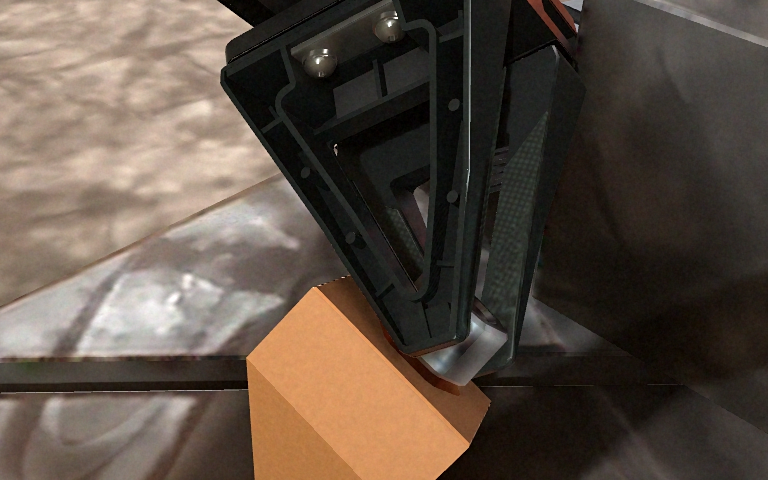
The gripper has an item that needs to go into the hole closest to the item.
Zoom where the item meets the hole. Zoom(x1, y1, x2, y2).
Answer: zoom(350, 280, 490, 420)
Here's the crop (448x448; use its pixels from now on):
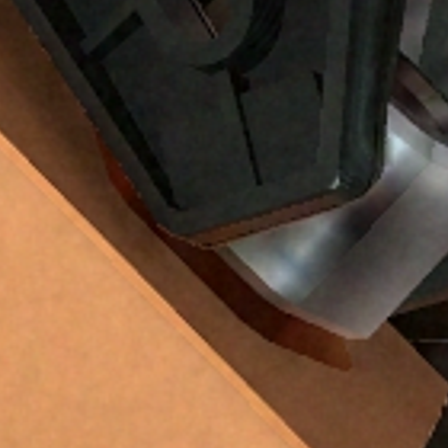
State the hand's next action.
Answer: Swing the item's rear end 2° right, pivoting on its leading end. Then guide it straight in.
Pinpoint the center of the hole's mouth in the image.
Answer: (220, 237)
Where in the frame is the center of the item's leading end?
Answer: (235, 230)
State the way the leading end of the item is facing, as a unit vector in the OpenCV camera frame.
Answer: [-0.65, 0.74, 0.17]
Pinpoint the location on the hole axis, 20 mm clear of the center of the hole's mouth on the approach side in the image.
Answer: (419, 36)
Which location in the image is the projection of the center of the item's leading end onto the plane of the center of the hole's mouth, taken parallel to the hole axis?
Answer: (223, 241)
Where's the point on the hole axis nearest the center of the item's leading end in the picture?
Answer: (231, 225)
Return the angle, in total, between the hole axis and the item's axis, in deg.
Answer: 3°
